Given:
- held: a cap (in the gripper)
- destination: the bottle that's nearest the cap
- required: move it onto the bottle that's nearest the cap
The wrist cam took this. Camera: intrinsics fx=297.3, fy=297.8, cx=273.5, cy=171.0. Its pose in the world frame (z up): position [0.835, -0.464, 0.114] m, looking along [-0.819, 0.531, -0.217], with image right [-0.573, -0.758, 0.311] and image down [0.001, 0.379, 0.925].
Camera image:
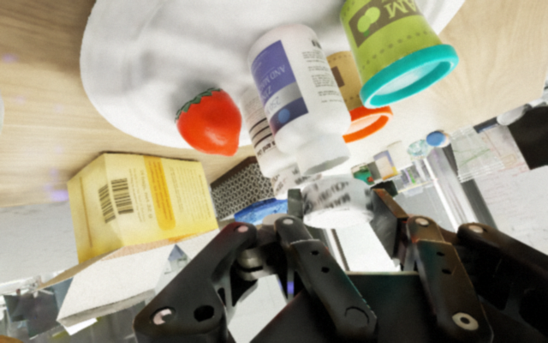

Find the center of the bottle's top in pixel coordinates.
(326, 166)
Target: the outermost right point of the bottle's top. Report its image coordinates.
(352, 156)
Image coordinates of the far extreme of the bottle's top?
(327, 170)
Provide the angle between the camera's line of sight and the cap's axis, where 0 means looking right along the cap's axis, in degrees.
69°
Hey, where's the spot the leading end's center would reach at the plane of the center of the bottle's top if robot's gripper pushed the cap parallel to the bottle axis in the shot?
(326, 166)
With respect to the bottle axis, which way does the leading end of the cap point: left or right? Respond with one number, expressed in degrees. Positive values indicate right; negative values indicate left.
+14
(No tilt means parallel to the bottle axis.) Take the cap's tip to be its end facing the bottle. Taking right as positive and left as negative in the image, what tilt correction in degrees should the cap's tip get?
-14°
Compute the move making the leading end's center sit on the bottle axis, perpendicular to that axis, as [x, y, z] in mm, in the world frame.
[0.2, -0.1, 0.0]
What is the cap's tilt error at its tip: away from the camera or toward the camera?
The tip is off by 16° away from the camera.
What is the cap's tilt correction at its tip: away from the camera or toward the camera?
The tip needs 16° toward the camera.
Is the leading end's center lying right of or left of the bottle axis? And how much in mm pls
0 mm
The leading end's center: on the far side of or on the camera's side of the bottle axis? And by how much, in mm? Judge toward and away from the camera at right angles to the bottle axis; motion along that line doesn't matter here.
Hard to tell from this view: somewhere between 8 mm to the camera's side and 7 mm to the far side. A closer look or another angle would help.
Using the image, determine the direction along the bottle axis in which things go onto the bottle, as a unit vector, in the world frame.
[0.00, 0.00, -1.00]
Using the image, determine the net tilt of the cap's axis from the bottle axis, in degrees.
22°
